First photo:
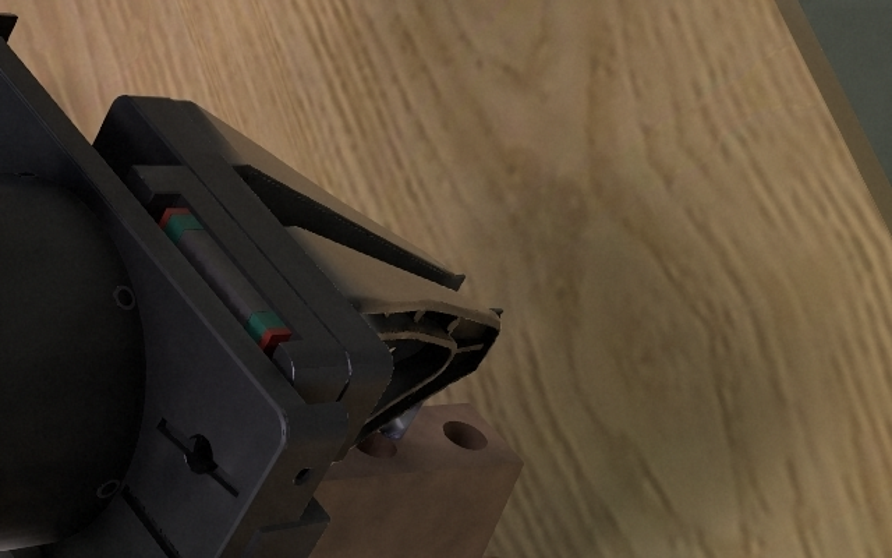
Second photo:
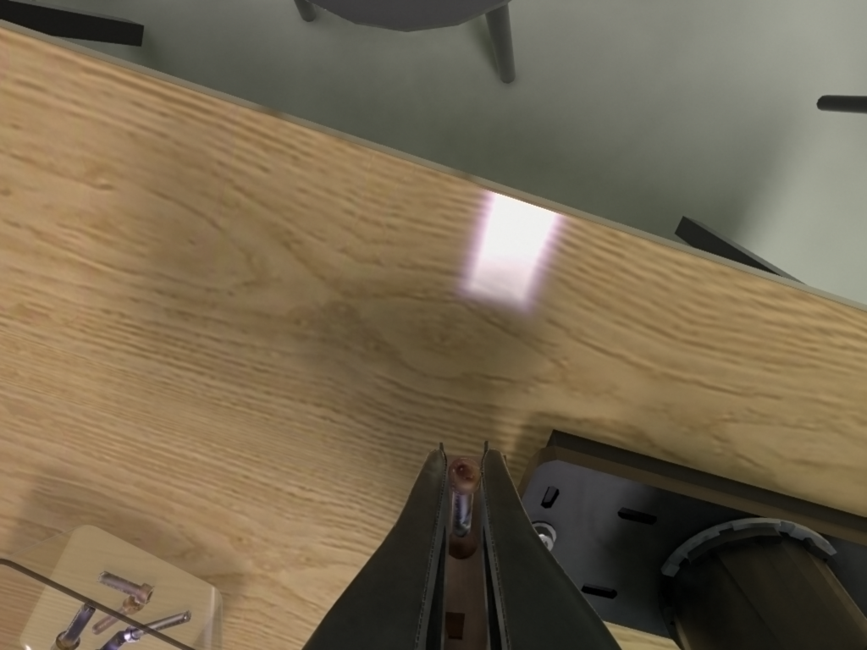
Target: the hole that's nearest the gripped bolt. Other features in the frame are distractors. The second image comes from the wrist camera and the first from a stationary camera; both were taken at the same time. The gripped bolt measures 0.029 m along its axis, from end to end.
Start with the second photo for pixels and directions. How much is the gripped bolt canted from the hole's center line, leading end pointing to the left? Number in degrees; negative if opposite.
9
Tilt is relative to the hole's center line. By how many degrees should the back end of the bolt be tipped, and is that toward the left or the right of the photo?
9°, toward the left.
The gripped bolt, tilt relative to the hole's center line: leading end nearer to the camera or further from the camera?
Further
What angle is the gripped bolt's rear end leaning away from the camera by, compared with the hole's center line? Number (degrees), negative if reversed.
-2
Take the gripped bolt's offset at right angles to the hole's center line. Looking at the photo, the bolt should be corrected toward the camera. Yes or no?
Yes
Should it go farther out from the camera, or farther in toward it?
Farther in toward the camera, 3 mm.
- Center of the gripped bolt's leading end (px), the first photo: [389, 432]
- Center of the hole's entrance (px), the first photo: [373, 443]
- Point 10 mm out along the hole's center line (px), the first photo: [390, 401]
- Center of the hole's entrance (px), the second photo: [461, 543]
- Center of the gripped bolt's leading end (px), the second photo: [460, 529]
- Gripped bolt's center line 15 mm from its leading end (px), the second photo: [462, 500]
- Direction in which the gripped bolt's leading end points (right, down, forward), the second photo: [0.00, 0.76, 0.64]
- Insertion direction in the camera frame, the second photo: [0.16, 0.76, 0.63]
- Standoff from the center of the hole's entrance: 2 mm
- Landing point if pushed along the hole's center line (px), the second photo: [461, 534]
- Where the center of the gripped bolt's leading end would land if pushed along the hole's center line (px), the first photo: [385, 441]
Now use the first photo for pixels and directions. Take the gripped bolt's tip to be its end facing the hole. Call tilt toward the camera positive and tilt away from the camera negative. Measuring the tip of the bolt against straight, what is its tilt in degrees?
-6°
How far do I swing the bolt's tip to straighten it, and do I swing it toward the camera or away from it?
6°, toward the camera
